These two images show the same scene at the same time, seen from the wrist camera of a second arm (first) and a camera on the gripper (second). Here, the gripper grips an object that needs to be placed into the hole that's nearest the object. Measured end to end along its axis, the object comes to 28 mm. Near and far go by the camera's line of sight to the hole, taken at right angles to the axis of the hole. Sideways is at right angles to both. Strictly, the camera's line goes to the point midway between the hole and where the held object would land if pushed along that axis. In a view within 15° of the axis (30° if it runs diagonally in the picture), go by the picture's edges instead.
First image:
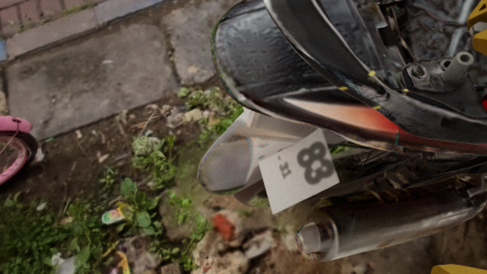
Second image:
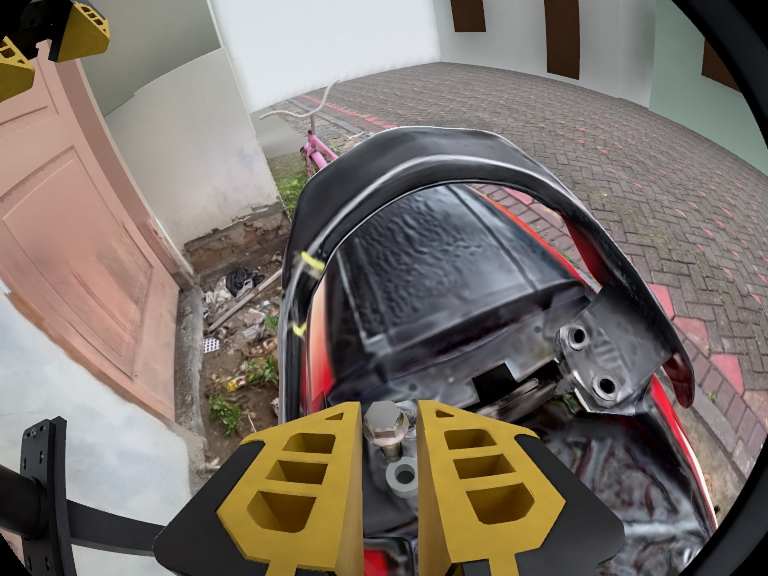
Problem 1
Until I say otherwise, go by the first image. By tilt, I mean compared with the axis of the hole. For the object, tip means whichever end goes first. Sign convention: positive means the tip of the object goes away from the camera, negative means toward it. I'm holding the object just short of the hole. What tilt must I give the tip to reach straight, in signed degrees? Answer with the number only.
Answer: -9

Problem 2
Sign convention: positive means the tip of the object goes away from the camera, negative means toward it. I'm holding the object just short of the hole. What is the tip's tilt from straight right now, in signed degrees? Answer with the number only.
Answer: 9

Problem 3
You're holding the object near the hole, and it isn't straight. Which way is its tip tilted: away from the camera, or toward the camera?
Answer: away

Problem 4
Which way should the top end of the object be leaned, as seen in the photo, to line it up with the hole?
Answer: Right

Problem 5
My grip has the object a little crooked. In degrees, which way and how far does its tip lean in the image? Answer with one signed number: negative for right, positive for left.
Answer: -8°

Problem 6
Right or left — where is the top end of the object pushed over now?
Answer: It is pushed over to the left.

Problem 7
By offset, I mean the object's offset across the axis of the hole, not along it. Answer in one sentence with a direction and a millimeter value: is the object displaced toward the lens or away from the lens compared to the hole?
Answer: It is displaced 5 mm toward the lens.

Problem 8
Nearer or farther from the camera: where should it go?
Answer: farther

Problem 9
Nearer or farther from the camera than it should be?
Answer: nearer

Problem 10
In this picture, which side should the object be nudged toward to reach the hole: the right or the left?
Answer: It should be nudged toward the right.
